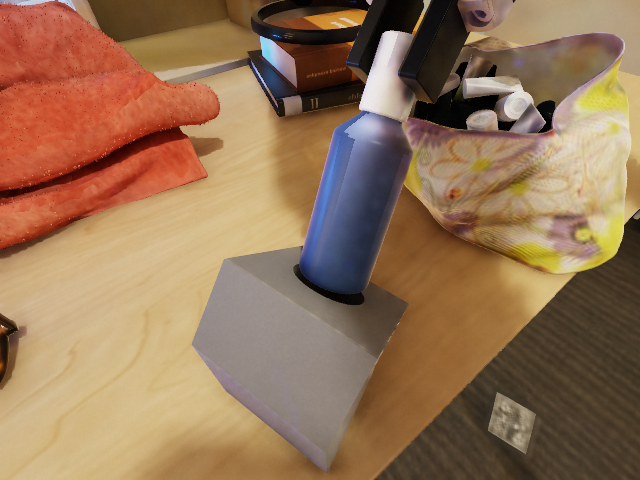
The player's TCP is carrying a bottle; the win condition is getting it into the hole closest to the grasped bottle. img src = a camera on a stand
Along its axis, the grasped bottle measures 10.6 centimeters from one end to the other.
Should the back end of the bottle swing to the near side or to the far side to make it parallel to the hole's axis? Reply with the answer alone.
far side

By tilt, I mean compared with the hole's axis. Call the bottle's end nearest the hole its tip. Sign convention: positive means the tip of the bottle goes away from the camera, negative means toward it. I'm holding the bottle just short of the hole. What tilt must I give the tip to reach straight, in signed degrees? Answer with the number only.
-8

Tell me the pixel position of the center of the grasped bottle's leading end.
[332, 276]

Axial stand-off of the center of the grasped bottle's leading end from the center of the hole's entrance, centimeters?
0.38 cm

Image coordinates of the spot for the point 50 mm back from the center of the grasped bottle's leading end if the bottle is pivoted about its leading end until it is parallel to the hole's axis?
[376, 183]

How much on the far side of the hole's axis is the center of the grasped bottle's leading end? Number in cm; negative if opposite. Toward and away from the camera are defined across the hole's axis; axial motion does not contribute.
0.03

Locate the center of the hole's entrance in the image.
[329, 282]
